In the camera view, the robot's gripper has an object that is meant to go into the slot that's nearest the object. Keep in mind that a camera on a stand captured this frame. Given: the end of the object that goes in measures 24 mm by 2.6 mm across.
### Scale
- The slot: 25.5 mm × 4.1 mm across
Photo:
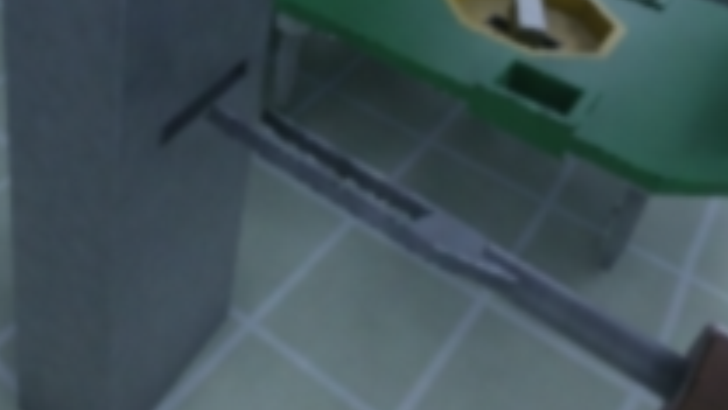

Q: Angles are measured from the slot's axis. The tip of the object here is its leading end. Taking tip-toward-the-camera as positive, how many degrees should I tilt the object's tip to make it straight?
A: 3 degrees

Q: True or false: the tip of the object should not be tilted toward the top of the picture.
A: True

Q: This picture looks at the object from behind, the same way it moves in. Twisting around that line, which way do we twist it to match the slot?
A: Counterclockwise.

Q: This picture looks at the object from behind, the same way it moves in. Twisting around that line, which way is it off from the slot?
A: Clockwise.

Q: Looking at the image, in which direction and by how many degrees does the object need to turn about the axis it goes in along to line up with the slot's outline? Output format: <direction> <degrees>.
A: counterclockwise 31
